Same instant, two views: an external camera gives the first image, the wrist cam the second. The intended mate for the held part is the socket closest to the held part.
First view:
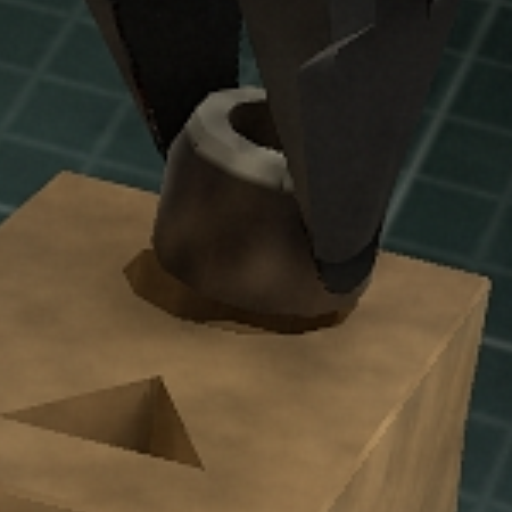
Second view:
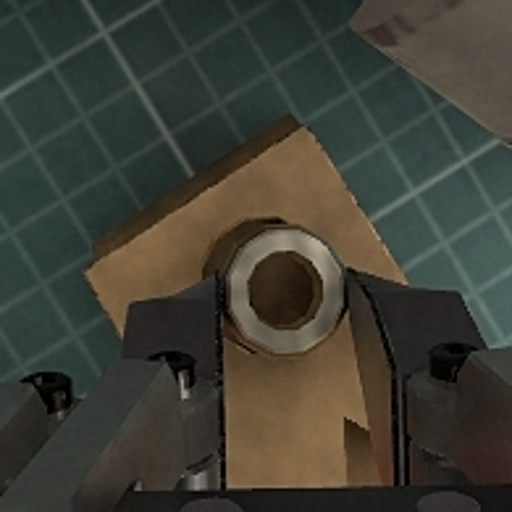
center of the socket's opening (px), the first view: [240, 286]
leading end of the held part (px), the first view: [261, 263]
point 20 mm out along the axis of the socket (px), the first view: [274, 72]
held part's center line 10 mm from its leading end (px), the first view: [283, 159]
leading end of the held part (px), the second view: [281, 290]
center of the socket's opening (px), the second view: [262, 284]
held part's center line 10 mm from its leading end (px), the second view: [284, 290]
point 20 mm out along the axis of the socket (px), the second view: [255, 282]
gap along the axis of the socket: 3.6 mm
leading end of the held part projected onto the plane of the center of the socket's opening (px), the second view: [282, 290]
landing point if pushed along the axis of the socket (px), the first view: [255, 301]
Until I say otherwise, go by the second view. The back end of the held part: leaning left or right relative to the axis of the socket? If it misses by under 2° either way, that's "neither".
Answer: right
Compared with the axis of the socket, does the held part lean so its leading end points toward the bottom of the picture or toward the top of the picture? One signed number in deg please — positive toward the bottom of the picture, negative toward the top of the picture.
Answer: -0.5
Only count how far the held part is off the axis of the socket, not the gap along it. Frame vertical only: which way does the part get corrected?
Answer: Toward the top
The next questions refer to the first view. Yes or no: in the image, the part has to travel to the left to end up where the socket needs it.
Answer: Yes
